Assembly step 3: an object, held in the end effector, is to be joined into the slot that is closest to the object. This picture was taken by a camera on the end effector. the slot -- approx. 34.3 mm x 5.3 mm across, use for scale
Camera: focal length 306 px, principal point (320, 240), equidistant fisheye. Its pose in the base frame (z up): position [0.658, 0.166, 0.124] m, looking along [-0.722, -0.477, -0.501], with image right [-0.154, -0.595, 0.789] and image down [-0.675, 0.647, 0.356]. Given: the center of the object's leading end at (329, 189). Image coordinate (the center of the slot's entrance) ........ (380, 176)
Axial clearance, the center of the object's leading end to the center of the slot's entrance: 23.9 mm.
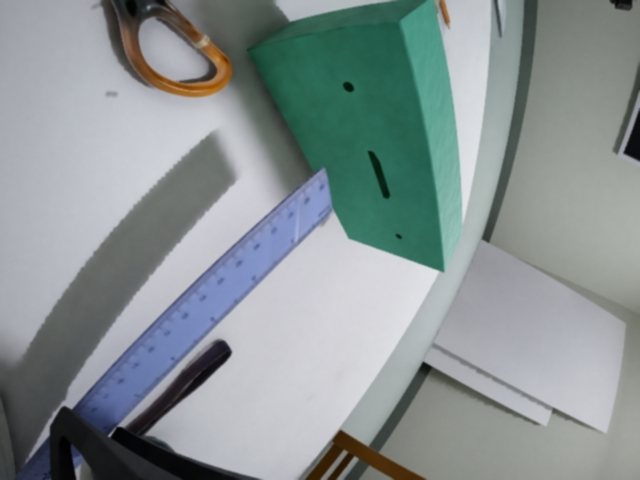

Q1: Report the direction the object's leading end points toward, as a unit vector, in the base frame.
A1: [0.09, -0.99, 0.11]
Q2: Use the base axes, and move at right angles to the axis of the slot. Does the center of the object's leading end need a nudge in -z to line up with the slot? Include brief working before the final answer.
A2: Move right ≈ 16.7 mm, along [-0.53, -0.11, 0.84]
Move away from the camera ≈ 0.3 mm, along [-0.82, -0.17, -0.54]
z: 16.7 × 0.84 + 0.3 × -0.54 = 13.9 mm
Answer: no
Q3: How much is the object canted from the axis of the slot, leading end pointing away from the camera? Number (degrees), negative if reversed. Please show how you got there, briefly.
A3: If it were straight, the object would be seen about 62° from end-on
It's seen about 61° from end-on
Its back end leans 62 - 61 = 1° towards the camera, so its leading end points away from the camera
Answer: +1
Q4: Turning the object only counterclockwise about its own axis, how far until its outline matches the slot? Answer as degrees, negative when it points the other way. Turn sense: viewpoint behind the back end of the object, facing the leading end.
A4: +11
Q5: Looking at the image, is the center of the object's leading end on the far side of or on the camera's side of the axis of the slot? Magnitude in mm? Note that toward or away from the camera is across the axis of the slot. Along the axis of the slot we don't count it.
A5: camera's side, 0.3 mm
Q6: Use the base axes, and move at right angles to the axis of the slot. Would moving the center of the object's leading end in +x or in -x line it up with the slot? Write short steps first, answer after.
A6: Move right ≈ 16.7 mm, along [-0.53, -0.11, 0.84]
Move away from the camera ≈ 0.3 mm, along [-0.82, -0.17, -0.54]
x: 16.7 × -0.53 + 0.3 × -0.82 = -9.1 mm
Answer: -x
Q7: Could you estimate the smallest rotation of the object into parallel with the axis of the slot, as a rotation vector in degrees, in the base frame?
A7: [6, 1, 6]
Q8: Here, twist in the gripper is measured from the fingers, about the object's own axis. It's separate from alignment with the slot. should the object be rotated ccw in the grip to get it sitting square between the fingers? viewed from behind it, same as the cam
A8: yes
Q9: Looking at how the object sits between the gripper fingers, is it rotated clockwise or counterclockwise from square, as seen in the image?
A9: Clockwise
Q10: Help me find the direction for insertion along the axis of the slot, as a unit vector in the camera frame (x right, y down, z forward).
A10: [0.55, -0.77, 0.33]
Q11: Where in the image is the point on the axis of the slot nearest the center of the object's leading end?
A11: (357, 210)
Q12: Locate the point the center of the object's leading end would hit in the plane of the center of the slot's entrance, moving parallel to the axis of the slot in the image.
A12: (354, 157)
